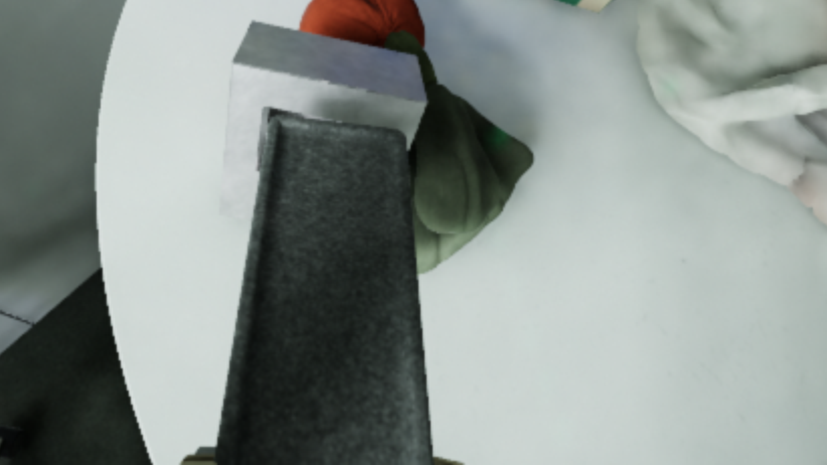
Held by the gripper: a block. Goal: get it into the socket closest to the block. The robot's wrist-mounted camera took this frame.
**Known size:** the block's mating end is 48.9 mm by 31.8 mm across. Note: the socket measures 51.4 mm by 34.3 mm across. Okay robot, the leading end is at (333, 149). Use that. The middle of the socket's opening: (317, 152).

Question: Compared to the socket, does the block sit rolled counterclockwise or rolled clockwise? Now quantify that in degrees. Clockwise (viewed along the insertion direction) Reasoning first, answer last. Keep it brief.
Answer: Across its leading end, its midline runs from (272, 141) to (392, 156)
Matched to the socket, that would run from (272, 139) to (391, 158)
So it's rolled about 3° counterclockwise
=> Counterclockwise, 3°
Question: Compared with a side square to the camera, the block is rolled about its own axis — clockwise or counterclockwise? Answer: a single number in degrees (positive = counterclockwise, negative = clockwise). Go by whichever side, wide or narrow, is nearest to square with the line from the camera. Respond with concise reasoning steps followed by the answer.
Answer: Across its leading end, its midline runs from (272, 141) to (392, 156)
Square to the camera, that would run from (272, 146) to (393, 151)
So it's rolled about 7° clockwise
=> -7
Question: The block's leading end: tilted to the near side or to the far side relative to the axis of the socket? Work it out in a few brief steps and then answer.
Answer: If it were straight, the block would be seen about 35° from end-on
It's seen about 49° from end-on
Its rear end leans 49 - 35 = 14° to the far side, so its leading end points to the near side
=> Near side
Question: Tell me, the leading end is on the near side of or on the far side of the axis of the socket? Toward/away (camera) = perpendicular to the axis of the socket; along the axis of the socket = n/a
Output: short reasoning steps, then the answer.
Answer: Leading end at (333, 149), socket at (317, 152)
Gap along the axis ≈ 18.7 mm
Pushed straight in, it lands at (335, 122)
Its miss has a component of 31.0 px to the near side
Scale that way ≈ 2.01 px/mm
Offset = 31.0 / 2.01 = 15.4 mm
=> Near side
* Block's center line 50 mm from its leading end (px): (327, 270)
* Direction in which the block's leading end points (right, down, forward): [0.05, -0.79, 0.62]
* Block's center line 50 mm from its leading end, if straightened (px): (325, 247)
